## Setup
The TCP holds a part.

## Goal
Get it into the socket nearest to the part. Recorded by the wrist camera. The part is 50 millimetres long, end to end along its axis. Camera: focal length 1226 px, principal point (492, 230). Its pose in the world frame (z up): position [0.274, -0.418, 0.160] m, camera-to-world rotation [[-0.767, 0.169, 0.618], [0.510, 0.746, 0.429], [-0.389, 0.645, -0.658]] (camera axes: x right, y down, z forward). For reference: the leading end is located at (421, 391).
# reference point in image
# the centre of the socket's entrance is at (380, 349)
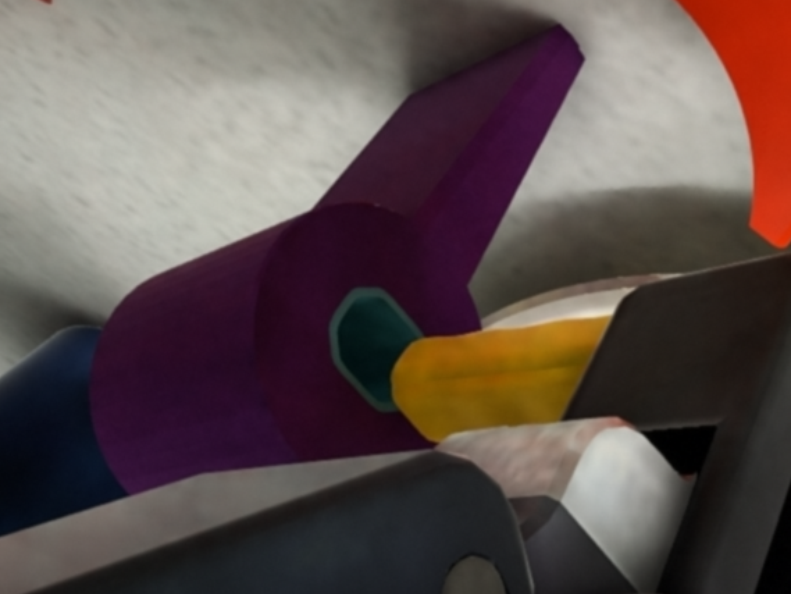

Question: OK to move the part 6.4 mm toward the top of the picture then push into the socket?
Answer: Not yet. Swing the part's tail end 5° toward the top of the picture and 3° to the far side, pivoting on its leading end. Then make that move, and slide it straight in.
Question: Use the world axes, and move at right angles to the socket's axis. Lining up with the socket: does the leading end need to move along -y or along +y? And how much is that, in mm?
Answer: -y, 4.9 mm
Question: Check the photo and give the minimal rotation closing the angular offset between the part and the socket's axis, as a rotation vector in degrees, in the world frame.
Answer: [1, -5, 2]
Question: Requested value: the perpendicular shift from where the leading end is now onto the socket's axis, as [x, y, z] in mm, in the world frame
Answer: [0.5, -4.9, -4.1]
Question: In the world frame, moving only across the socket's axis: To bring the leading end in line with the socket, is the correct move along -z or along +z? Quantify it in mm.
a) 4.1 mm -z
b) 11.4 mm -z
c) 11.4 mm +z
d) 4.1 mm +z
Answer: a
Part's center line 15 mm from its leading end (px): (506, 383)
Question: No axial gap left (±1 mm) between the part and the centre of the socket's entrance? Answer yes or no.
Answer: No
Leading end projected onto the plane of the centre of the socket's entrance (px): (390, 398)
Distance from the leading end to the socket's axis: 6.4 mm
